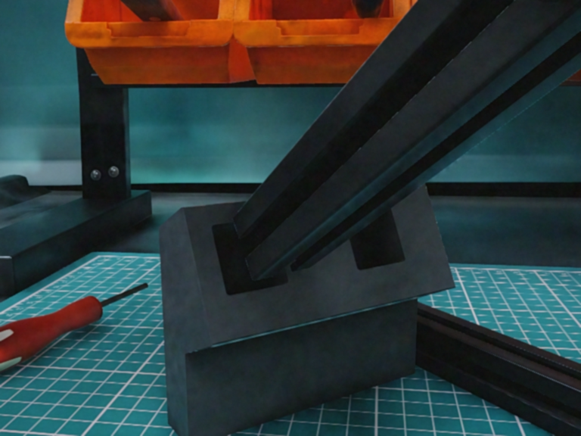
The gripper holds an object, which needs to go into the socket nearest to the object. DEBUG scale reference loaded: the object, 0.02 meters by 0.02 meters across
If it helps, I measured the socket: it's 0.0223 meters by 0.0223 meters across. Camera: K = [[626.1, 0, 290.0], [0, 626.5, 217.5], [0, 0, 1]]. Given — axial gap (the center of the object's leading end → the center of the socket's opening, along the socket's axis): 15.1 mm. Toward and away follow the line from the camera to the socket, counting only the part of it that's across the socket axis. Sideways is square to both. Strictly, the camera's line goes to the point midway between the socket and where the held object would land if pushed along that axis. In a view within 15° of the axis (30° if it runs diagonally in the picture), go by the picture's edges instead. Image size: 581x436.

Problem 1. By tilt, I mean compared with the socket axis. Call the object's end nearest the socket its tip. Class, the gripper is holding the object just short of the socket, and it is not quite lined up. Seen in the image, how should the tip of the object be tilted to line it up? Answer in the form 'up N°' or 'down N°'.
up 7°
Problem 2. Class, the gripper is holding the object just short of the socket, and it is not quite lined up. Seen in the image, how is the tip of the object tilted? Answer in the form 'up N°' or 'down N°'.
down 7°
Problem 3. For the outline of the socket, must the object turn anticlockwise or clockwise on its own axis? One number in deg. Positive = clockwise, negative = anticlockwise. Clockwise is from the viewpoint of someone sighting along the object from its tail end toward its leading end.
2
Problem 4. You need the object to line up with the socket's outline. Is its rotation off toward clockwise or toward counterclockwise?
It's off toward counterclockwise.
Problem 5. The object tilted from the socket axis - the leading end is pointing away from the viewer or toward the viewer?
Away
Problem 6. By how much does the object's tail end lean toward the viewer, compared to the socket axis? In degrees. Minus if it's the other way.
2
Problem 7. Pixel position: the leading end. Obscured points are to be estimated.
[272, 242]
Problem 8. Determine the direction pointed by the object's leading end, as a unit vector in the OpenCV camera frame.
[-0.40, 0.38, 0.84]
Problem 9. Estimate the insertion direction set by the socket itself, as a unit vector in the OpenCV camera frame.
[-0.49, 0.28, 0.83]
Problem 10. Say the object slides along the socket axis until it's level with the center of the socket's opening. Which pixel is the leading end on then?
[250, 254]
